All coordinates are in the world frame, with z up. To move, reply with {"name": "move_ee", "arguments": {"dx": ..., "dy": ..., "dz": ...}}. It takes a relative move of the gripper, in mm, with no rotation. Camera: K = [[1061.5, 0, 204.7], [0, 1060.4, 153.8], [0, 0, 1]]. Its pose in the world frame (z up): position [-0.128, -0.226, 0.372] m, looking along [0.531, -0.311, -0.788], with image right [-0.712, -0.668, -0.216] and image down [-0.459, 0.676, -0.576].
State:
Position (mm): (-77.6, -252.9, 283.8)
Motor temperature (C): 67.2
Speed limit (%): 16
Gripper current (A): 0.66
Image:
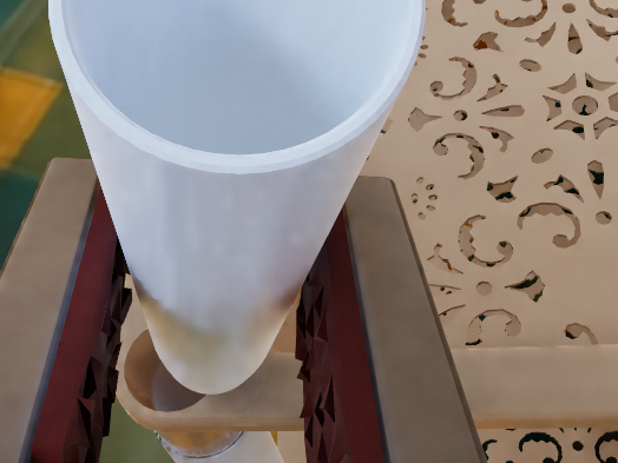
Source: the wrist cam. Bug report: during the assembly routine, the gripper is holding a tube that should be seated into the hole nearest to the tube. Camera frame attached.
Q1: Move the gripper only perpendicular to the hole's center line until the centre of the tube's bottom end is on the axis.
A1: {"name": "move_ee", "arguments": {"dx": 6.5, "dy": 4.7, "dz": 0.0}}
